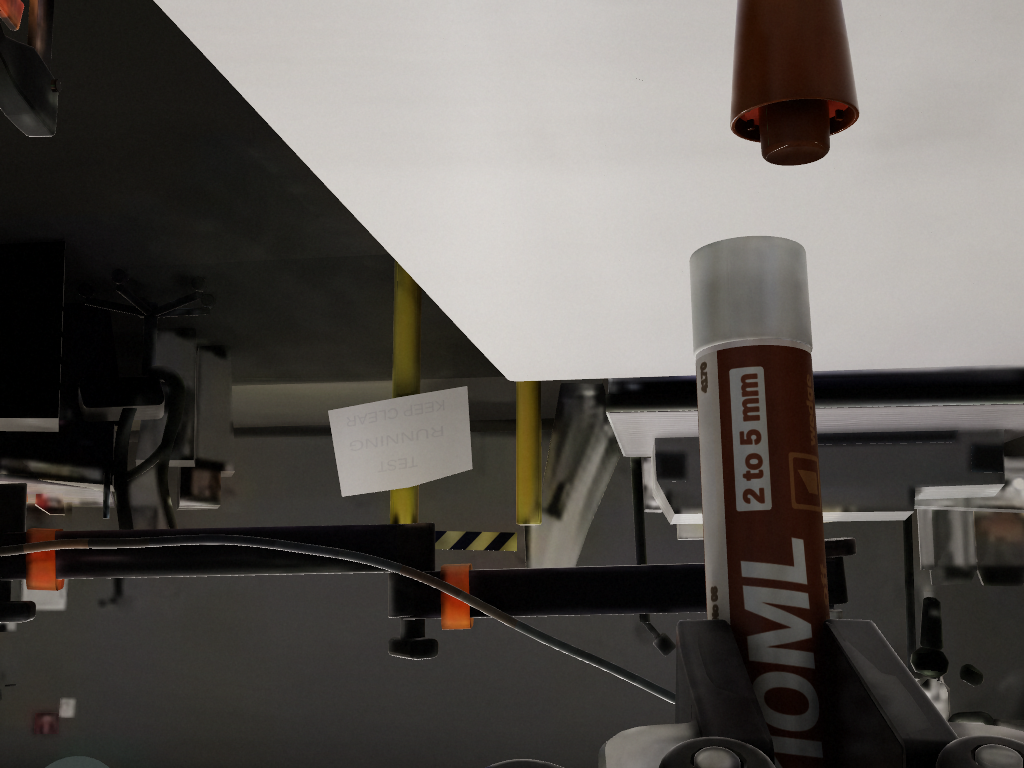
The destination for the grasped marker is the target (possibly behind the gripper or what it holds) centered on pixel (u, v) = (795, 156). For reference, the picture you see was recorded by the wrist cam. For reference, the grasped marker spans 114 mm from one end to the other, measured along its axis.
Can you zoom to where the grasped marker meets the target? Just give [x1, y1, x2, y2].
[570, 110, 990, 530]
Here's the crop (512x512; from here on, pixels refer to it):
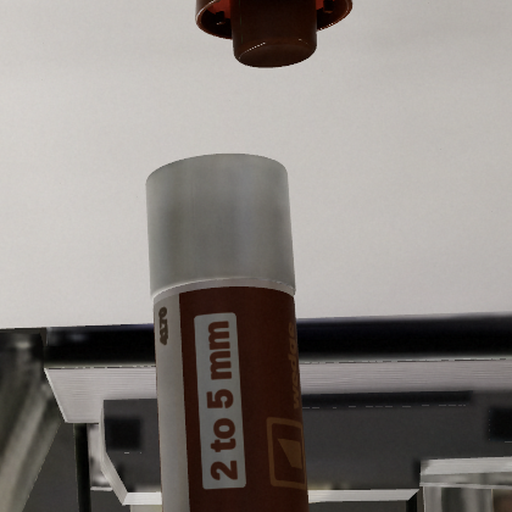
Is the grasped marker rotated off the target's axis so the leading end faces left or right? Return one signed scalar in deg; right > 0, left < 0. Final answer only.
-1
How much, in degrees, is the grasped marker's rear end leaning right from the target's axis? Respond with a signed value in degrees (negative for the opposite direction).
1
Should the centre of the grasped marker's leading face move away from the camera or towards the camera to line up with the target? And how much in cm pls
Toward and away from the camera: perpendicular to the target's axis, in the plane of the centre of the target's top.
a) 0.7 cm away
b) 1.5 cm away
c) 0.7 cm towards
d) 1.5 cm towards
c
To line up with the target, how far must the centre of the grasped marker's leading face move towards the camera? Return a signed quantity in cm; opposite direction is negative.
0.7
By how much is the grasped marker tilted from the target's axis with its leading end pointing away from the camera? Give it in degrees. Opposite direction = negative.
5
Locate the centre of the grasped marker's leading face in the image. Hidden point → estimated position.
(215, 177)
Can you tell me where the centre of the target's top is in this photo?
(275, 56)
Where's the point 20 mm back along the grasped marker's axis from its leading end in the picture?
(224, 329)
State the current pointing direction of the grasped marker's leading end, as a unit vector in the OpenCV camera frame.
[-0.01, -0.97, 0.24]
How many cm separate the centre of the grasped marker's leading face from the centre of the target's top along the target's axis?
1.3 cm
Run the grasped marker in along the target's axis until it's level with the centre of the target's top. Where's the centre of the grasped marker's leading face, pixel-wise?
(211, 78)
